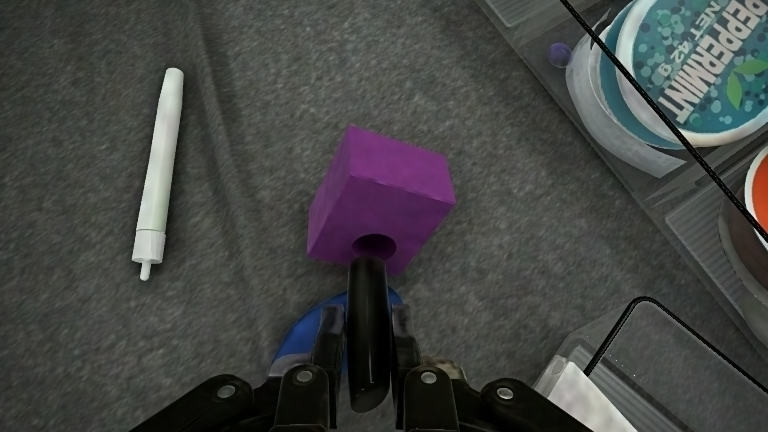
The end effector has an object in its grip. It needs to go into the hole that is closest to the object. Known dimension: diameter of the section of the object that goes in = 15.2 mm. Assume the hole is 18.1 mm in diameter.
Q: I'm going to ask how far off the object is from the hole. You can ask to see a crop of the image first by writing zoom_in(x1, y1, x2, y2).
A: zoom_in(250, 210, 460, 420)
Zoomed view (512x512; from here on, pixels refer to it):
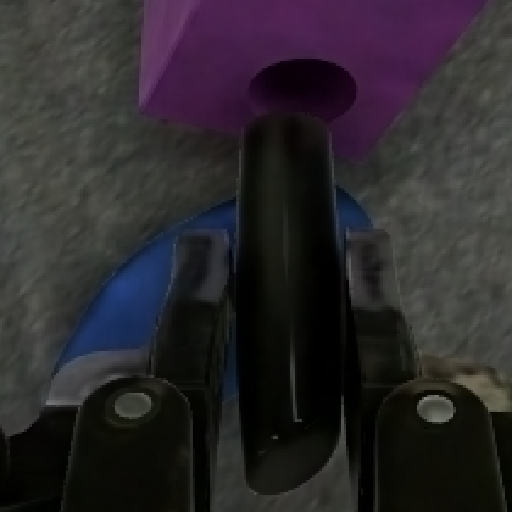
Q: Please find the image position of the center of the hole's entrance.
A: [301, 94]
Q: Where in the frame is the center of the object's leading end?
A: [285, 133]
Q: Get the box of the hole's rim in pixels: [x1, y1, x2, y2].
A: [246, 58, 356, 127]
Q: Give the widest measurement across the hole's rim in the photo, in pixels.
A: 111 px
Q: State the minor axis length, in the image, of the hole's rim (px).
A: 69 px
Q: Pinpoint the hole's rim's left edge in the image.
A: [245, 97]
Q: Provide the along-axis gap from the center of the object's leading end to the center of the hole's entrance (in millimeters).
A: 6.1 mm
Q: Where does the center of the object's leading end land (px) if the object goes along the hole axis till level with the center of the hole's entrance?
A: [284, 103]
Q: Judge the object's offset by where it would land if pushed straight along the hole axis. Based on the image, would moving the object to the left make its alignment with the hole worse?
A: Yes
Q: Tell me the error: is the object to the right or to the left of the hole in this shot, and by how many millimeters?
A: To the left, 2.9 millimeters
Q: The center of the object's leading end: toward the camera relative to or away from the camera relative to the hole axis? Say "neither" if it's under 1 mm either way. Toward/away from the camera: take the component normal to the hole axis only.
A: Away
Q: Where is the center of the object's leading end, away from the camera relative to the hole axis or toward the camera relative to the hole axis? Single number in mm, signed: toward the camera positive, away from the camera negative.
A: -2.2
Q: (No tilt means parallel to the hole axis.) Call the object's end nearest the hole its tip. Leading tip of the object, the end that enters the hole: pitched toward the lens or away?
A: Toward the lens
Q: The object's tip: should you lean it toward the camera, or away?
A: away
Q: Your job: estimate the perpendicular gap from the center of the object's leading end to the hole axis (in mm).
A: 3.7 mm
